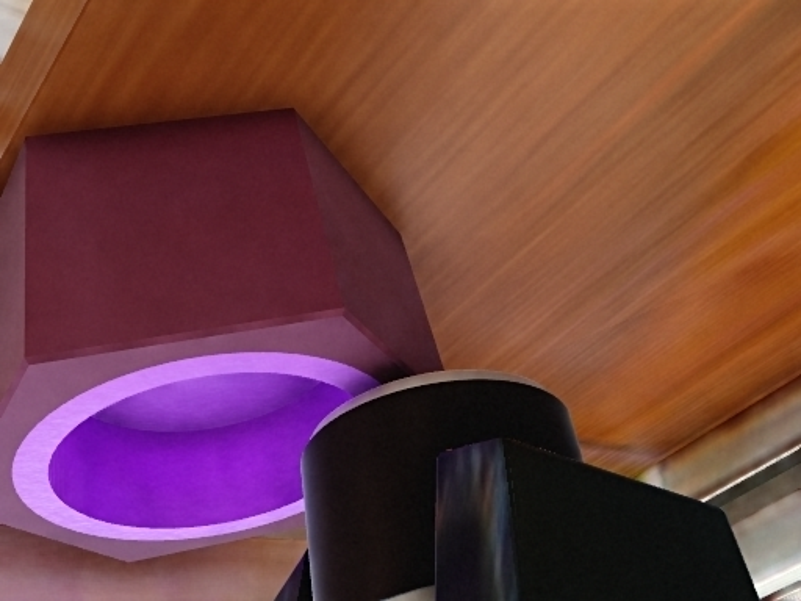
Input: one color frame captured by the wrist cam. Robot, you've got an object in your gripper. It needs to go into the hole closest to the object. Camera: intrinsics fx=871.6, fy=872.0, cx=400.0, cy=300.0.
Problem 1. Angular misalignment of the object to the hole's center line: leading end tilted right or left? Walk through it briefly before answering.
Leading end at (433, 430)
10 mm back along its center line: (448, 509)
If it were straight, that would be at (456, 507)
The difference has a component of 7.9 px left
At about 8.71 px/mm, that's 7.9 / 8.71 = 0.9 mm
Its back end leans asin(0.9 / 10) = 5° that way, so its leading end points right
So: Right
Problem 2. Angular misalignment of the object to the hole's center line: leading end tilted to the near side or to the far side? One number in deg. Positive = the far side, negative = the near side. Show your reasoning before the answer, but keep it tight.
If it were straight, the object would be seen about 64° from end-on
It's seen about 64° from end-on
Its back end leans 64 - 64 = 0°
So: 0
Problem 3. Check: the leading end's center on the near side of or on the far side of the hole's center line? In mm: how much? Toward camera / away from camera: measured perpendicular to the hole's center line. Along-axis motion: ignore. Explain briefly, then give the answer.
Leading end at (433, 430), hole at (217, 459)
Gap along the axis ≈ 3.7 mm
Pushed straight in, it lands at (425, 404)
Its miss has a component of 7.4 px to the near side
Scale that way ≈ 3.83 px/mm
Offset = 7.4 / 3.83 = 1.9 mm
So: 1.9 mm to the near side
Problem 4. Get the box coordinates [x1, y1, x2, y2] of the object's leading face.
[305, 363, 558, 484]
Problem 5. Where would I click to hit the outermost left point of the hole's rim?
(57, 496)
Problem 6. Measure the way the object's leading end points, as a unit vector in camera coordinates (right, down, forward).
[-0.15, -0.81, 0.56]
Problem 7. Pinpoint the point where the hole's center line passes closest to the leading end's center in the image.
(221, 487)
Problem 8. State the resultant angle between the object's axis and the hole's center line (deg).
5
